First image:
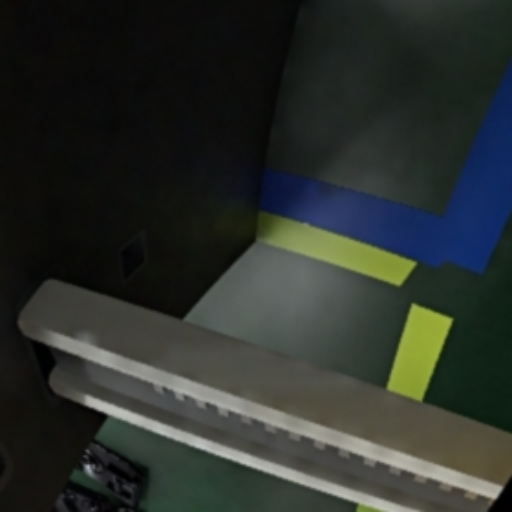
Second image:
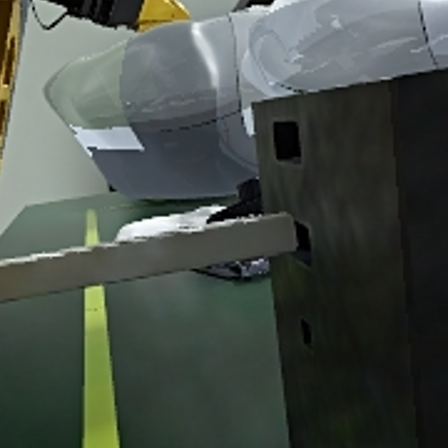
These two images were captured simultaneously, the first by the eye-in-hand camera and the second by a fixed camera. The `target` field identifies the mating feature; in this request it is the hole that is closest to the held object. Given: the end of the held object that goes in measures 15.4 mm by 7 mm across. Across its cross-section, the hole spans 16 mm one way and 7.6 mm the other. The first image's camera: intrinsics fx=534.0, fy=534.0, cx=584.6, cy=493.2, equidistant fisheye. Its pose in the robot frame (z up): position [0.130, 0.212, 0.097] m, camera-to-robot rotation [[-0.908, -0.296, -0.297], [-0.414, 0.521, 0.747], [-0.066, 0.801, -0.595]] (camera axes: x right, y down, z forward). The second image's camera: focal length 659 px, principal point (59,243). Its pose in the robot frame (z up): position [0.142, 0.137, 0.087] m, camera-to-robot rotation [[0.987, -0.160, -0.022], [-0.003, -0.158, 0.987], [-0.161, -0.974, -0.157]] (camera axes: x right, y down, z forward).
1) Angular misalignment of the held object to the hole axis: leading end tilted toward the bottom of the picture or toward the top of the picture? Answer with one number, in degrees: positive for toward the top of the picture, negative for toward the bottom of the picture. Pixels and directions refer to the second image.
+1
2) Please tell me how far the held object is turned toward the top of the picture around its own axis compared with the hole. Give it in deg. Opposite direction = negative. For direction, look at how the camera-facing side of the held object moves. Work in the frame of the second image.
+8
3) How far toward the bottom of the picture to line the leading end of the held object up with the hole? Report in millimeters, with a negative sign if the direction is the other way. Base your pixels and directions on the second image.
+2.2
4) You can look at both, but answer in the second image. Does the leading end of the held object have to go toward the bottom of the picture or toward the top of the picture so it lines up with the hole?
Down
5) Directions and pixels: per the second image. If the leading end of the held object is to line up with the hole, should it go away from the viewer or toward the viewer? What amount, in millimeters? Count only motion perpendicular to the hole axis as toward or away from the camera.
4.5 mm away
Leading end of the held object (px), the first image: (46,337)
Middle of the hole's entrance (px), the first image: (54,338)
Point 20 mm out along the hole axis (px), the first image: (164,380)
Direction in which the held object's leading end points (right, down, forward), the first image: [-0.89, -0.30, -0.35]
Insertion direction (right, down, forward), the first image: [-0.89, -0.32, -0.33]
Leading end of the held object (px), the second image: (286,230)
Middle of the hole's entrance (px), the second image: (296,240)
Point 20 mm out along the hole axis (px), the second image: (191,256)
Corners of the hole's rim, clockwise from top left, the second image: (282,215), (308,227), (312,268), (286,252)
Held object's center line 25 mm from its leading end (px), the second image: (151,254)
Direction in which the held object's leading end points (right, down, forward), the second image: [0.98, -0.18, -0.08]
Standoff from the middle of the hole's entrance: 2.8 mm
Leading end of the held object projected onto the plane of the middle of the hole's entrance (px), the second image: (301,228)
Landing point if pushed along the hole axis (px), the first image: (33,331)
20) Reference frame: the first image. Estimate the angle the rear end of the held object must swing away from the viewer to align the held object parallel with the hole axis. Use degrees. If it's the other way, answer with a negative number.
-1
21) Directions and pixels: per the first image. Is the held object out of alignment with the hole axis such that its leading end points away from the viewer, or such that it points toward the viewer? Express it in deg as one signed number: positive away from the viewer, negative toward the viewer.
-1
